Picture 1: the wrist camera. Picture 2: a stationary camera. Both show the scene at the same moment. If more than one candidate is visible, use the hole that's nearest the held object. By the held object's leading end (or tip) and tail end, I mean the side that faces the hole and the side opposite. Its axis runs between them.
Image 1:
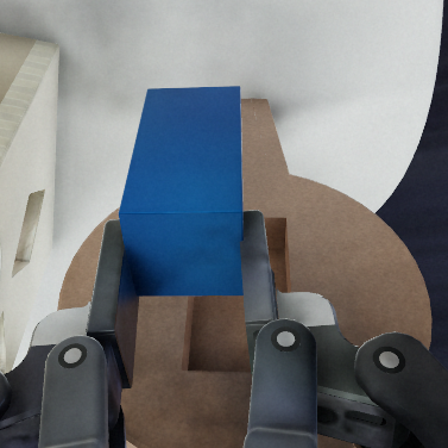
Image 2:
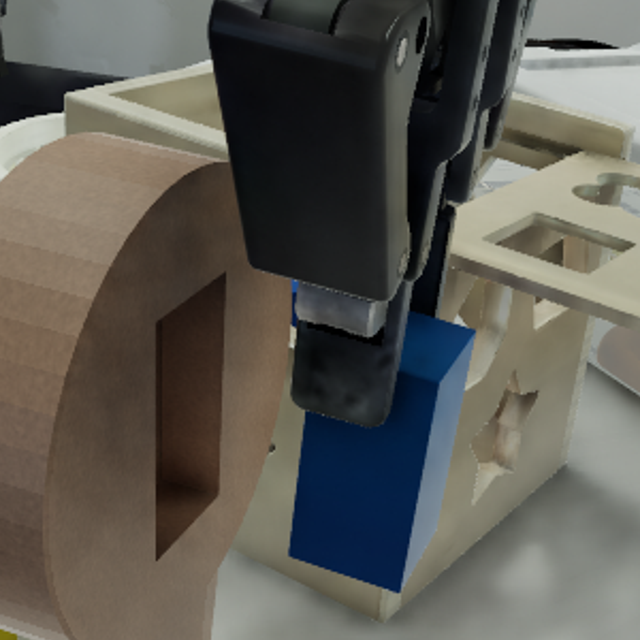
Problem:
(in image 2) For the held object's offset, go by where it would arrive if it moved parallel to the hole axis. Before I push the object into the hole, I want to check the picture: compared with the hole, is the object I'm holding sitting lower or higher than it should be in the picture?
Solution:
higher
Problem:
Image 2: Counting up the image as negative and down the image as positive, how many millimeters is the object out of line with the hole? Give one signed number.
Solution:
-6.0 mm
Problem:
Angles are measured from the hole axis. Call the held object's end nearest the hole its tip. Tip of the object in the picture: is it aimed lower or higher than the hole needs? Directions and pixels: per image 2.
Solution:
higher
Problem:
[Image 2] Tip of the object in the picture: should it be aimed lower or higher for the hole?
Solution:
lower
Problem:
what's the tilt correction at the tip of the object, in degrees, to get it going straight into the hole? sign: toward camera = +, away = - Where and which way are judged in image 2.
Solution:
-2°
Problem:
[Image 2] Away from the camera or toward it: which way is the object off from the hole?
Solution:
away
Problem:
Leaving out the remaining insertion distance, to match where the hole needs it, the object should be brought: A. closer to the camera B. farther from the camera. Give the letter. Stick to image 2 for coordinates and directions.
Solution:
A
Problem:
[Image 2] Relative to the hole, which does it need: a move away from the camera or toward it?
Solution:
toward
